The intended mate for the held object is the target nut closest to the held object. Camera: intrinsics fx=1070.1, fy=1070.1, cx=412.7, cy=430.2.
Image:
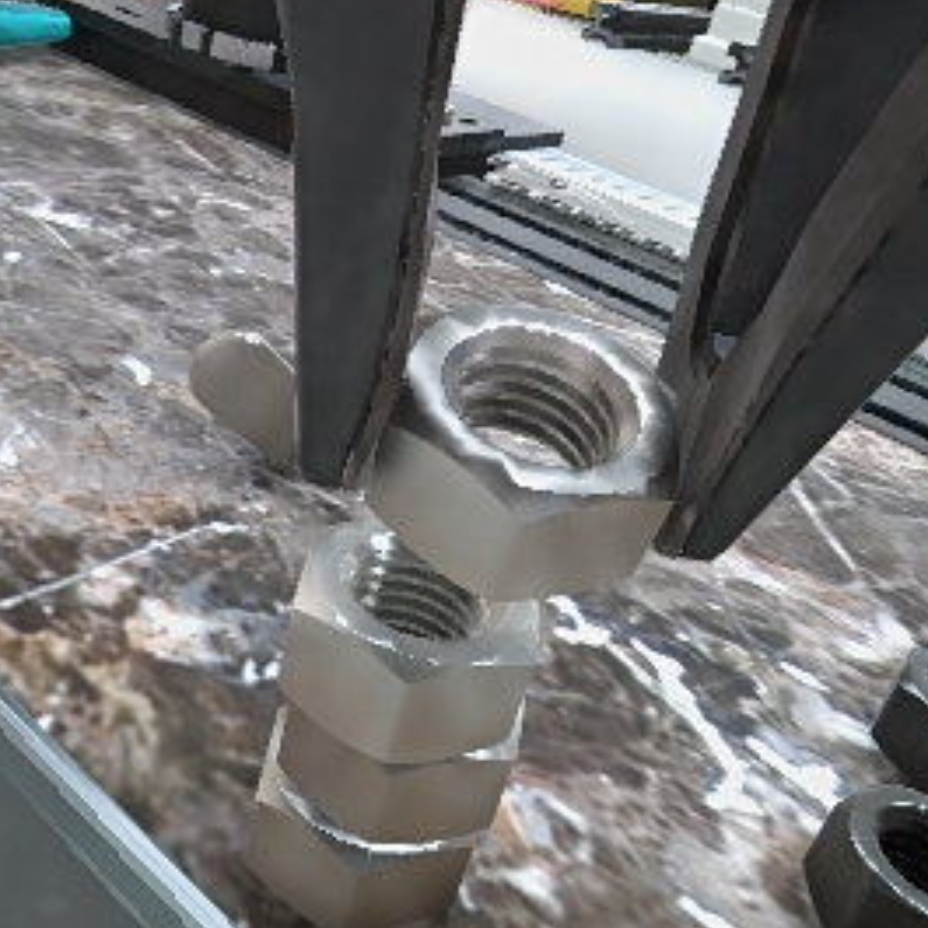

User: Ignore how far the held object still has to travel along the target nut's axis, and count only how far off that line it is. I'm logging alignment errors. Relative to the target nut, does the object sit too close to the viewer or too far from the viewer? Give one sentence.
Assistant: It sits too close to the viewer.

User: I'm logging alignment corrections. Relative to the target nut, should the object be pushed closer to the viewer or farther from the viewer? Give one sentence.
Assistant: It should be pushed farther from the viewer.

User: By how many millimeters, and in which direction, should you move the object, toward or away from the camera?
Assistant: 4 mm away from the camera

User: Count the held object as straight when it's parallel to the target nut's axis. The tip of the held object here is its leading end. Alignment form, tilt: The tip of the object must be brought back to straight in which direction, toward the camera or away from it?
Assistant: The tip must be brought back 15° toward the camera.

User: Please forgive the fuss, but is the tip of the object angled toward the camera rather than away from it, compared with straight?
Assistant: No

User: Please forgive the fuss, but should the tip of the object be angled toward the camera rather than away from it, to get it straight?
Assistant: Yes

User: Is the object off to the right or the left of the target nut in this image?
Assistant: The right

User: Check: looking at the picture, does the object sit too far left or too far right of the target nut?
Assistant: Too far right
